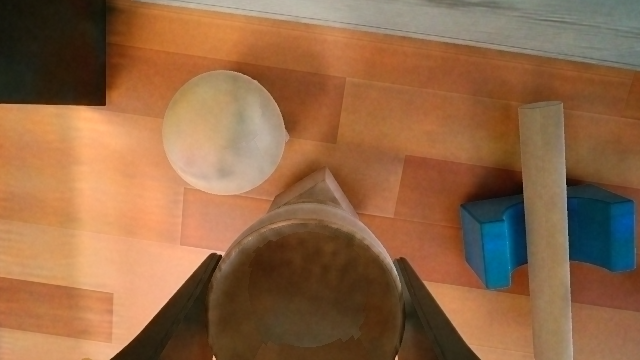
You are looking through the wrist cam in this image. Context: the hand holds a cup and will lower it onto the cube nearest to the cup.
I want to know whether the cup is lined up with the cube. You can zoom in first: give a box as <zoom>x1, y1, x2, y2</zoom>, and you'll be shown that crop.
<zoom>120, 50, 430, 360</zoom>
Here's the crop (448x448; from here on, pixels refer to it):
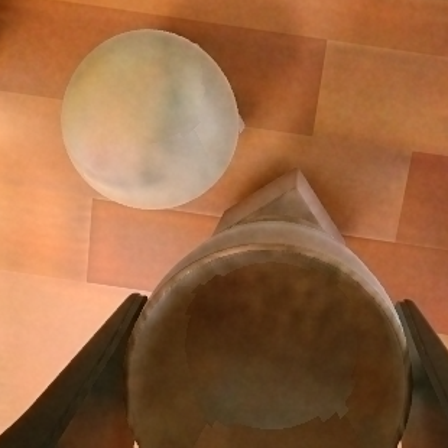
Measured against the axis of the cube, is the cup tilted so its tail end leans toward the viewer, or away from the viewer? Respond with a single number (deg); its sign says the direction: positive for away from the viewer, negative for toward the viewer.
-8
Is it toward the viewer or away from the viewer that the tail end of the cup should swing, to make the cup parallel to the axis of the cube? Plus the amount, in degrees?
away, 8 deg
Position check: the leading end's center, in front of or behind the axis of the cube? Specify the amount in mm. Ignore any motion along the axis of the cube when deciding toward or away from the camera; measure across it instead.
behind, 5 mm
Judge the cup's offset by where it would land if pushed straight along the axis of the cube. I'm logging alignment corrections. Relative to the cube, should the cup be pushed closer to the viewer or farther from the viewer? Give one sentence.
It should be pushed closer to the viewer.
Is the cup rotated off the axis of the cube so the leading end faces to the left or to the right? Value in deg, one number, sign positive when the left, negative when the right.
0
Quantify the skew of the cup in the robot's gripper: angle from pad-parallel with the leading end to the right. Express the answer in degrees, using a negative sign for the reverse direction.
0
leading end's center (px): (276, 293)
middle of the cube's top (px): (280, 257)
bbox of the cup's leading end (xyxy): [196, 214, 356, 370]
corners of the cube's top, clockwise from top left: (208, 238), (296, 187), (351, 276), (264, 324)
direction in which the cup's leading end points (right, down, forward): [0.00, -0.09, 1.00]
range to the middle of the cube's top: 16.5 cm
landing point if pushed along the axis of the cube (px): (278, 275)
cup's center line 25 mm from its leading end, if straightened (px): (270, 339)
